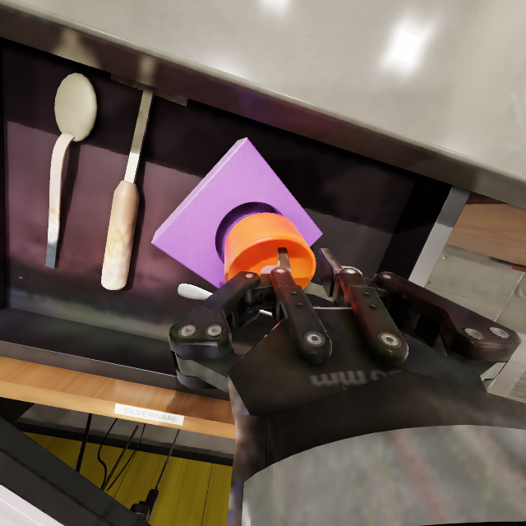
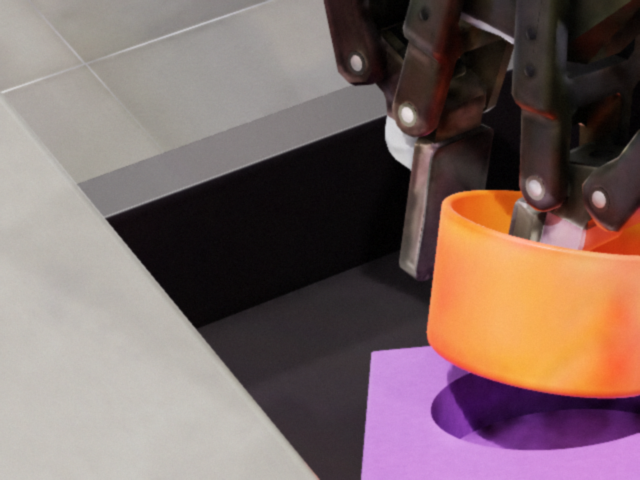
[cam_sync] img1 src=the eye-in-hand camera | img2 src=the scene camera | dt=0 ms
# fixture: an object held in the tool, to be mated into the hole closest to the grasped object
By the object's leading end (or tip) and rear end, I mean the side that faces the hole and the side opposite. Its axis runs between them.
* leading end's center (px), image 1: (262, 245)
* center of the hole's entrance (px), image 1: (253, 240)
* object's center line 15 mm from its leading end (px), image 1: (266, 257)
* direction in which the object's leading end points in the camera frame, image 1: [-0.18, -0.64, 0.75]
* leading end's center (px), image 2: (545, 362)
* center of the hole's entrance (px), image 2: (558, 398)
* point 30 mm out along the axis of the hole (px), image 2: (546, 278)
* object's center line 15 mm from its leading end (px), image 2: (555, 301)
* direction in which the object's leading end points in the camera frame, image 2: [-0.15, 0.96, 0.23]
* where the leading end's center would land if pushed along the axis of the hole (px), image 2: (548, 392)
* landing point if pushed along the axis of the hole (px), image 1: (259, 242)
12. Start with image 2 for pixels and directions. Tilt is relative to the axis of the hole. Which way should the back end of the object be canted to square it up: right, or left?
It should be canted left.
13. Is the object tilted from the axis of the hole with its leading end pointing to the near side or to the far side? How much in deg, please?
near side, 6°
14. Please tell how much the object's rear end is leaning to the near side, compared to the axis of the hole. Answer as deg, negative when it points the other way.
-6
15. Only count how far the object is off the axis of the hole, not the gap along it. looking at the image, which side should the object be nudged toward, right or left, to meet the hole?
right
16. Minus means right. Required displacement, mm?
-2 mm
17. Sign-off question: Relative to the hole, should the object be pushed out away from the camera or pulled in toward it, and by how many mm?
In toward the camera, 4 mm
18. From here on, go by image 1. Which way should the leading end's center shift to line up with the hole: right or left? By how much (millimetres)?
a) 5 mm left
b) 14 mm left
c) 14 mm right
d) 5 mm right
a
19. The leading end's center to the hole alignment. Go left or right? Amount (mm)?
left, 5 mm
